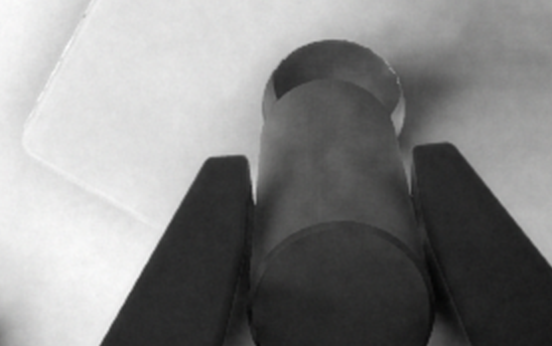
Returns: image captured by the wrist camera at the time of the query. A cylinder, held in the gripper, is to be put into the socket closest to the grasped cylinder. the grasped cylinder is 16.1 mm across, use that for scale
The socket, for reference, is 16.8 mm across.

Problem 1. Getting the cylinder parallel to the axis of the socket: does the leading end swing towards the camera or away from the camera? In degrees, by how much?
1° towards
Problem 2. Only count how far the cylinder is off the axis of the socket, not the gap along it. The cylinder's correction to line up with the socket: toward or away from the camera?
Toward
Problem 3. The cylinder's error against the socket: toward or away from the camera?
Away
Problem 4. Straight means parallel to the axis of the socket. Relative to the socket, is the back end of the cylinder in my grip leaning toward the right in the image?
Yes
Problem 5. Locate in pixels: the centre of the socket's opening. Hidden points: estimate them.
(333, 108)
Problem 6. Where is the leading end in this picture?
(328, 144)
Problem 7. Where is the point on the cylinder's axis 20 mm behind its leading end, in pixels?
(332, 200)
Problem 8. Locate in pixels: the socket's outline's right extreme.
(403, 118)
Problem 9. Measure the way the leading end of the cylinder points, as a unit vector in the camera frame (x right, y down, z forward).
[0.01, -0.22, 0.98]
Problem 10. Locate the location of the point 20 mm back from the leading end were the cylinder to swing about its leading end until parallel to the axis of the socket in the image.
(320, 202)
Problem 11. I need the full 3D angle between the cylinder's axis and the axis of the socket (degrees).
4
